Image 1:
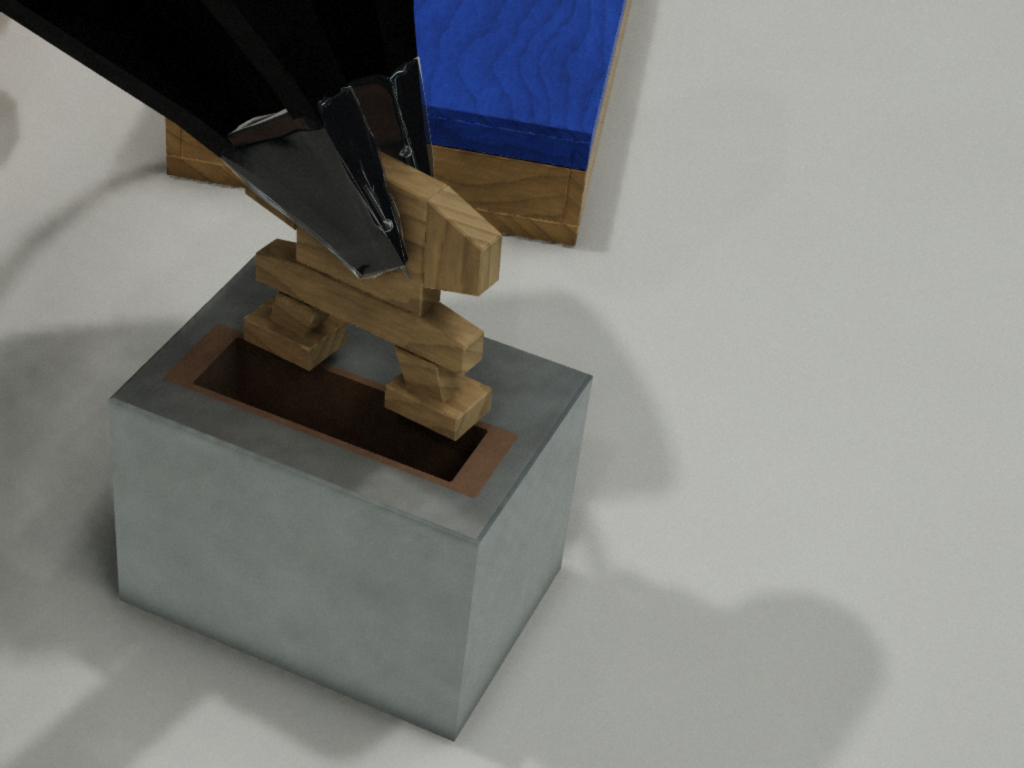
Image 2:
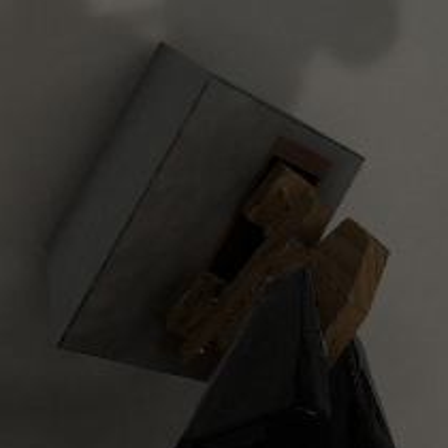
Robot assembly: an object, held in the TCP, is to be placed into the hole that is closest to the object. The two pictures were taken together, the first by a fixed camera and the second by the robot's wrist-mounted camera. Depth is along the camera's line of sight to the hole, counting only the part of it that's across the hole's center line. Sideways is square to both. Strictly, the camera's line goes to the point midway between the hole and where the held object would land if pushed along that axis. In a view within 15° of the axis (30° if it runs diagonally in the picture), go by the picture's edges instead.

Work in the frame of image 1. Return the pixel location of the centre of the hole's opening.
[340, 406]
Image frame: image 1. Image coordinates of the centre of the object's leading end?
[365, 374]
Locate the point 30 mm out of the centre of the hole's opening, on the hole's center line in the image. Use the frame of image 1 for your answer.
[347, 268]
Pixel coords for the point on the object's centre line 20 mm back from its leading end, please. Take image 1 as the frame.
[367, 281]
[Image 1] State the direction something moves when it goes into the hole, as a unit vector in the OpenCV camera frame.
[-0.10, 0.76, 0.64]
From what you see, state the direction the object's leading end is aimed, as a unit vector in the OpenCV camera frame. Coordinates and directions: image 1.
[-0.07, 0.78, 0.62]
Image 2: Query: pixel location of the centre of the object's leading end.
[234, 247]
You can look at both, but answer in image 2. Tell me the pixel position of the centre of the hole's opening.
[247, 253]
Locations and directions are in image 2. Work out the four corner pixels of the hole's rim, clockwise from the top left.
[273, 154], [319, 177], [222, 348], [171, 334]
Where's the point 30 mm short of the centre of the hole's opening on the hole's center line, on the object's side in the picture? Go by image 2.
[300, 323]
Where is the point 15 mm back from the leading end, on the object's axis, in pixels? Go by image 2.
[256, 281]
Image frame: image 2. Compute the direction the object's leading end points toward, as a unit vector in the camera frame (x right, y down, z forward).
[-0.39, -0.26, 0.88]
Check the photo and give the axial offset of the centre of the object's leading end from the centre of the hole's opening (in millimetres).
3 mm
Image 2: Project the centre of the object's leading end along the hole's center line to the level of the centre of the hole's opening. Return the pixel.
[229, 240]
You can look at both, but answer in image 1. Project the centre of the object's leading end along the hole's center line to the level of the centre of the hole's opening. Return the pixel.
[364, 389]
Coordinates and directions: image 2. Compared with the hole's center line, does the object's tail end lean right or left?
left
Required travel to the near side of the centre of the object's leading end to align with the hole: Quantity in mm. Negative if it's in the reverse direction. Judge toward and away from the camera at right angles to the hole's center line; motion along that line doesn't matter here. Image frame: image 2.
-6
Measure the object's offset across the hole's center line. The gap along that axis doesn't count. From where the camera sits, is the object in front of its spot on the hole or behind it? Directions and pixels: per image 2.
in front
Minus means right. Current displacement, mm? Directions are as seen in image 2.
1 mm
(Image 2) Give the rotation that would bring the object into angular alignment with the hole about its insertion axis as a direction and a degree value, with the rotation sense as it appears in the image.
anticlockwise 9.2 deg
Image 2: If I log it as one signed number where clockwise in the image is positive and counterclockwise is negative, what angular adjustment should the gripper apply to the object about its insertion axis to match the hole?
-9.2°
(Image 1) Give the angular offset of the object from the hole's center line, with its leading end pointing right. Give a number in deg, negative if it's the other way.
1.6
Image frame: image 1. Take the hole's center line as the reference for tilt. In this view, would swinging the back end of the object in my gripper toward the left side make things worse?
Yes
